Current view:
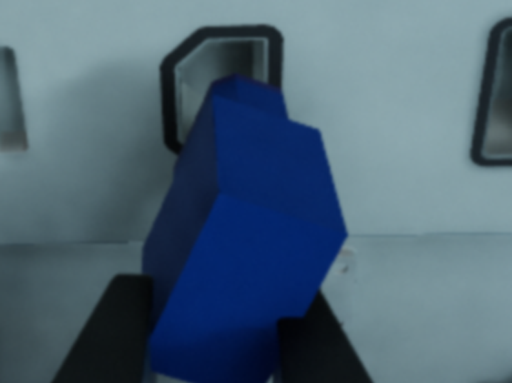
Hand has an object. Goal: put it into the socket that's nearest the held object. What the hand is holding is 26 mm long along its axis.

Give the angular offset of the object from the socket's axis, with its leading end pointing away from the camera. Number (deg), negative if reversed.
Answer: 8

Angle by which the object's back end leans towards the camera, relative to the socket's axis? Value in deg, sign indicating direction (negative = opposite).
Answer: 8
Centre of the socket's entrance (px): (221, 103)
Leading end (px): (223, 135)
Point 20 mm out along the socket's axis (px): (232, 231)
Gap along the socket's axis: 5.4 mm
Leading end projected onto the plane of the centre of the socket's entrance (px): (221, 105)
